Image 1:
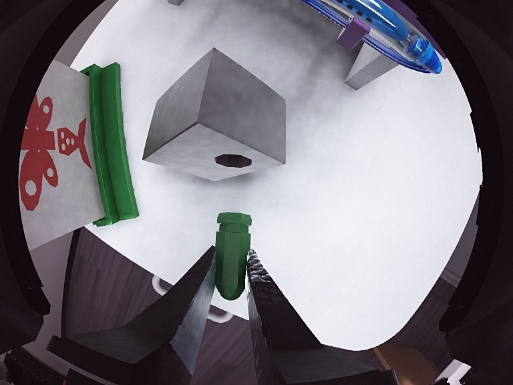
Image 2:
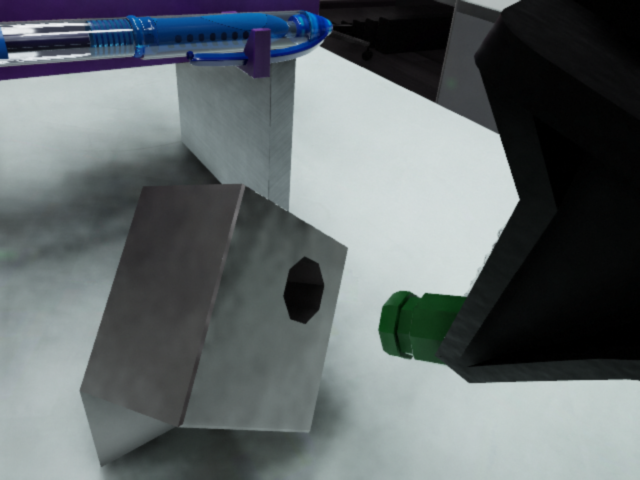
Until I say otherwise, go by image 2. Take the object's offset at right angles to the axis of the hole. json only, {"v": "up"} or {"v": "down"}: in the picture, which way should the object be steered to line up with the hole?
{"v": "up"}
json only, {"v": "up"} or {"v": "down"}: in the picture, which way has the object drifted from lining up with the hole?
{"v": "down"}
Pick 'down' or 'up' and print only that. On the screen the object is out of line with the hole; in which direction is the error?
down
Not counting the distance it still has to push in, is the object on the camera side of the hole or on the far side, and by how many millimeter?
On the far side, 7.4 mm.
